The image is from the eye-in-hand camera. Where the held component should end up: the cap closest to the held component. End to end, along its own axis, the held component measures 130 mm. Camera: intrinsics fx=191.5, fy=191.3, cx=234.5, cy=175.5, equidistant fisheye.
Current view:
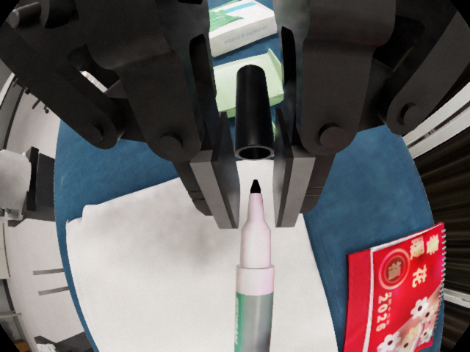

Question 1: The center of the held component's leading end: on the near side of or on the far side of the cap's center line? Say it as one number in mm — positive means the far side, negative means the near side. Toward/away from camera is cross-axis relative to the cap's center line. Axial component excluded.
6
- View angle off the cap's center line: 68°
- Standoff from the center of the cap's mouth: 9 mm

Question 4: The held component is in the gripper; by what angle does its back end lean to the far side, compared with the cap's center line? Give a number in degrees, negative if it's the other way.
-1
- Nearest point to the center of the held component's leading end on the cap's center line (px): [255, 175]
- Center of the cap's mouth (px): [254, 153]
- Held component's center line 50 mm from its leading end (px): [254, 303]
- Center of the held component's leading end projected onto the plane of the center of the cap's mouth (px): [254, 159]
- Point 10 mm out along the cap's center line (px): [255, 178]
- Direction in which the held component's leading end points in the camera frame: [0.02, -0.96, 0.28]
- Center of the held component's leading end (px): [255, 179]
